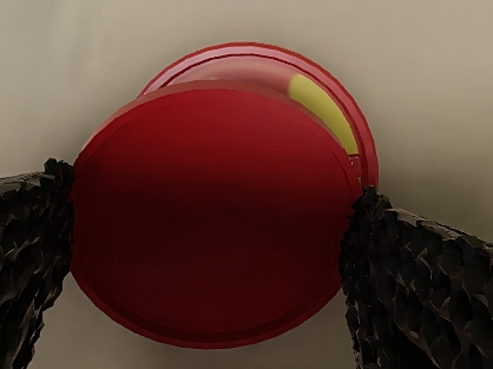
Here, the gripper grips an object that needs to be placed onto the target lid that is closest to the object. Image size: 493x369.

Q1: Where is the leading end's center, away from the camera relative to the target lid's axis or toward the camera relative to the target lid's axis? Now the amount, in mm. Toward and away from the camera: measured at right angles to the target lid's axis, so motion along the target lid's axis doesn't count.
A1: Away, 5.0 mm
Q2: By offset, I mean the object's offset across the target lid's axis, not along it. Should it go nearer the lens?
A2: Yes
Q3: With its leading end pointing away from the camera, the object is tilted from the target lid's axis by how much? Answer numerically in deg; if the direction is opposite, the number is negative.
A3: -13
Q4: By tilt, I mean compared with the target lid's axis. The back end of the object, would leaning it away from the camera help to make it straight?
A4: No
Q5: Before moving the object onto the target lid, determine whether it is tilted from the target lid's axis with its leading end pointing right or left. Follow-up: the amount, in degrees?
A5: Left, 9°
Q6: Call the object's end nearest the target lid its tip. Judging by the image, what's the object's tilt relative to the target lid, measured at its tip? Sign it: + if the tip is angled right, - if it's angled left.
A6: -9°
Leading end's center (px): (214, 213)
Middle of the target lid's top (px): (243, 176)
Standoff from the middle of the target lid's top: 8.1 mm
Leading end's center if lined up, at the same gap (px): (240, 191)
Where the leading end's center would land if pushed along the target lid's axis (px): (219, 196)
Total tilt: 16°
